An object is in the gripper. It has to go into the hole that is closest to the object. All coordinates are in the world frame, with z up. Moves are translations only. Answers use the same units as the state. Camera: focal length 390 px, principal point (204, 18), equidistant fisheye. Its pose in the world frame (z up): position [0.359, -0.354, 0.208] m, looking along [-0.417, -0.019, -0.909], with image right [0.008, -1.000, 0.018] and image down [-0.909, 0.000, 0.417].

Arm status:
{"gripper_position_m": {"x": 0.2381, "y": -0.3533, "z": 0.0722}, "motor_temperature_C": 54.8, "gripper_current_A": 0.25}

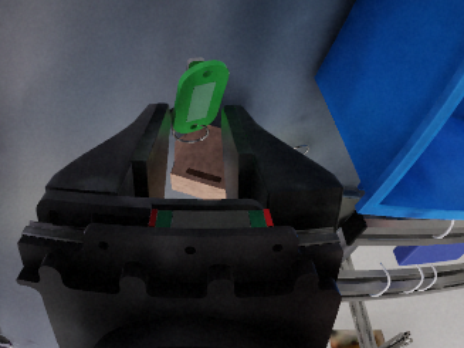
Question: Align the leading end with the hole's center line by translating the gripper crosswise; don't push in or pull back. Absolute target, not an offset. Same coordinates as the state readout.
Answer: {"x": 0.2367, "y": -0.3611, "z": 0.0765}
